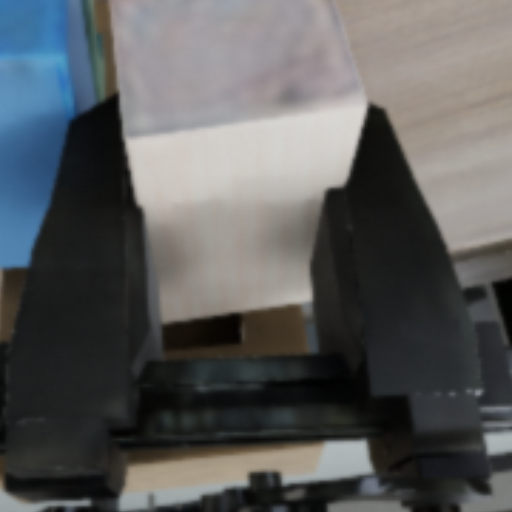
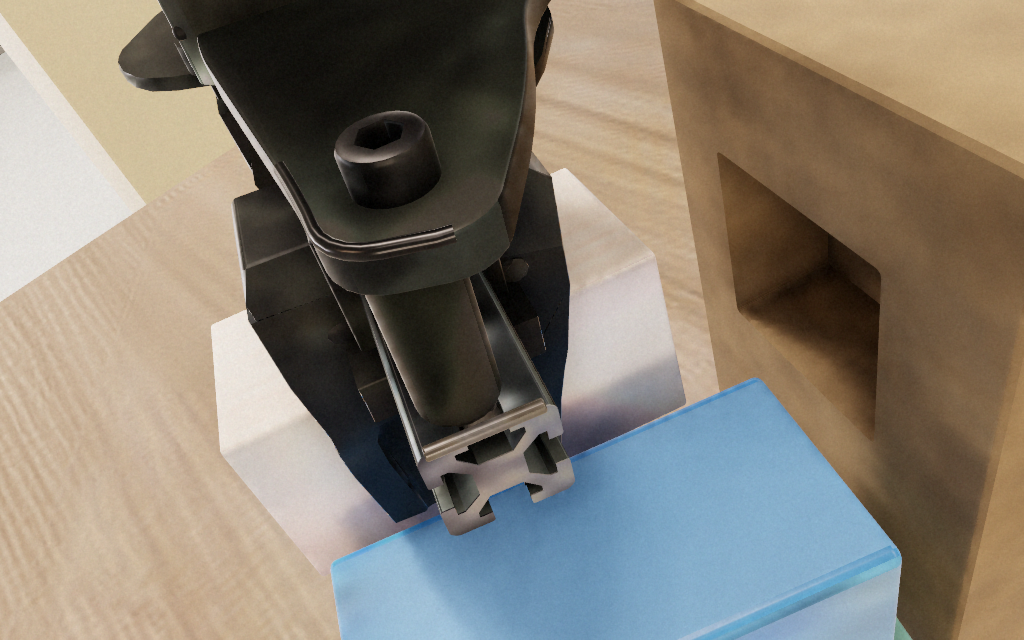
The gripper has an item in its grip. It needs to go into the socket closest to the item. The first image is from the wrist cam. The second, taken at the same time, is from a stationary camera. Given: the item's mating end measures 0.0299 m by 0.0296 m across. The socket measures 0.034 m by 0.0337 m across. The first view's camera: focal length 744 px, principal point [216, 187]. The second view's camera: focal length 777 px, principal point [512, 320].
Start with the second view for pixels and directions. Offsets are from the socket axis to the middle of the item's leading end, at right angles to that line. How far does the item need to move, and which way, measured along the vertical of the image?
13 mm toward the bottom
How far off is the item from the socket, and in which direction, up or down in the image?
13 mm up
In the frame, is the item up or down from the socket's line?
It's up from the line in the frame.
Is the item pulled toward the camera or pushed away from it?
pushed
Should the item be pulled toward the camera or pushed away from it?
pulled
